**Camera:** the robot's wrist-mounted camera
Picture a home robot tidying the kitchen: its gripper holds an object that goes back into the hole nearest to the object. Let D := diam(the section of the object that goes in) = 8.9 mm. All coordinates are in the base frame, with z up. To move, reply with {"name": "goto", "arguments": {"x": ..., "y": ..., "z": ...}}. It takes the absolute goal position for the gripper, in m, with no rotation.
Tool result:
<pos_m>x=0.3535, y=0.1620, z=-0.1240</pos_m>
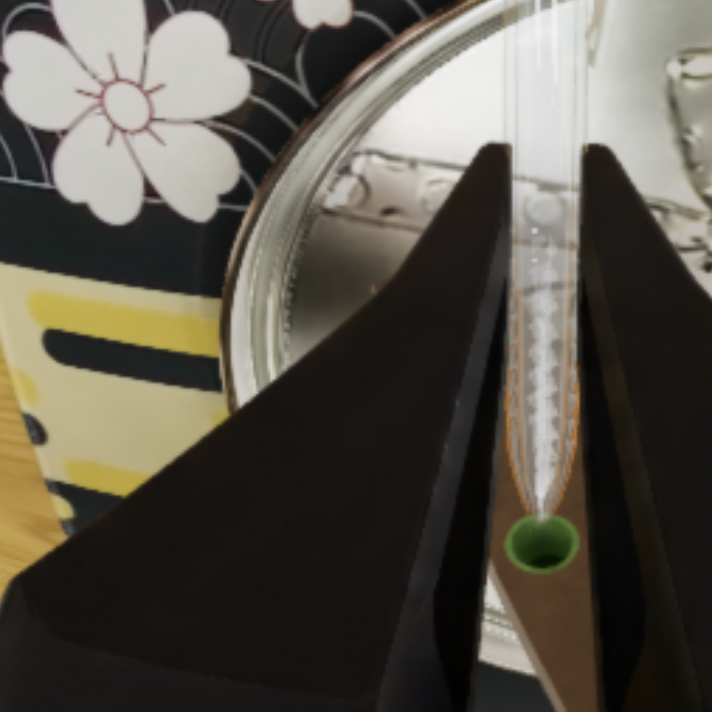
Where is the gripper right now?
x=0.3535, y=0.1620, z=-0.1240
